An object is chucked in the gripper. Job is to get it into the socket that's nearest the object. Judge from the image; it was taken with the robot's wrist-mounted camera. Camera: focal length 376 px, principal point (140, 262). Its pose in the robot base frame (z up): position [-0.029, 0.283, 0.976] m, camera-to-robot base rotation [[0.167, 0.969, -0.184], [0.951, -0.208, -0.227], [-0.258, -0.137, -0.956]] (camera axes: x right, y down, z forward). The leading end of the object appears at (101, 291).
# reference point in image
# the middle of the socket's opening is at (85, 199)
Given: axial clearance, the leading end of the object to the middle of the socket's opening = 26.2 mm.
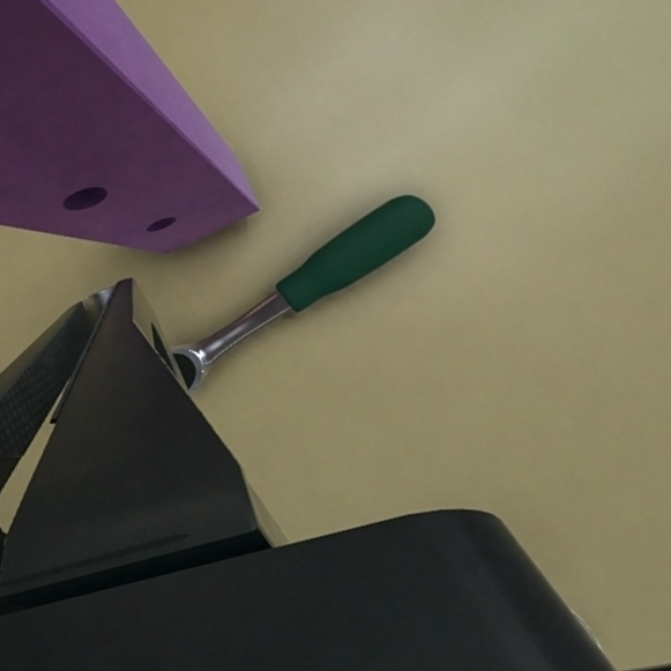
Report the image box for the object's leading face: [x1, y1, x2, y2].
[81, 283, 120, 299]
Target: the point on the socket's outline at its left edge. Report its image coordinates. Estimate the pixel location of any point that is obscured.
(63, 206)
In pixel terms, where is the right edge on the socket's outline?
(107, 192)
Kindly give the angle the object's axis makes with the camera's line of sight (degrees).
88°
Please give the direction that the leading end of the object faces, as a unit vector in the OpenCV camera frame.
[-0.38, -0.92, 0.07]
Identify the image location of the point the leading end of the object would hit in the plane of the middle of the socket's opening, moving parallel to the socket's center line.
(73, 208)
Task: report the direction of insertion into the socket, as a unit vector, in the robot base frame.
[-0.98, -0.18, 0.00]
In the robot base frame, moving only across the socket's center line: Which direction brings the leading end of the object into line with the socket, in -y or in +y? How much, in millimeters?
+y, 5.0 mm
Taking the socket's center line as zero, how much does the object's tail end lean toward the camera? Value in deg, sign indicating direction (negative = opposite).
-8
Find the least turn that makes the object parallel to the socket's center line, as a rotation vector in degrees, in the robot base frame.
[2, -9, -1]
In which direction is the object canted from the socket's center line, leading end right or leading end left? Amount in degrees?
Left, 3°
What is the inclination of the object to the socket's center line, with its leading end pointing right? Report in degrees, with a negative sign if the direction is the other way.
-3
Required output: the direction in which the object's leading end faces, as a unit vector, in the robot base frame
[-0.97, -0.19, 0.16]
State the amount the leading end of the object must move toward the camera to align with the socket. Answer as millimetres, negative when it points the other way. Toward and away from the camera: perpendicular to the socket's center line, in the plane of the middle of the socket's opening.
3.6
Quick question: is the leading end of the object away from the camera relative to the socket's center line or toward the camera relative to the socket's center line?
Away
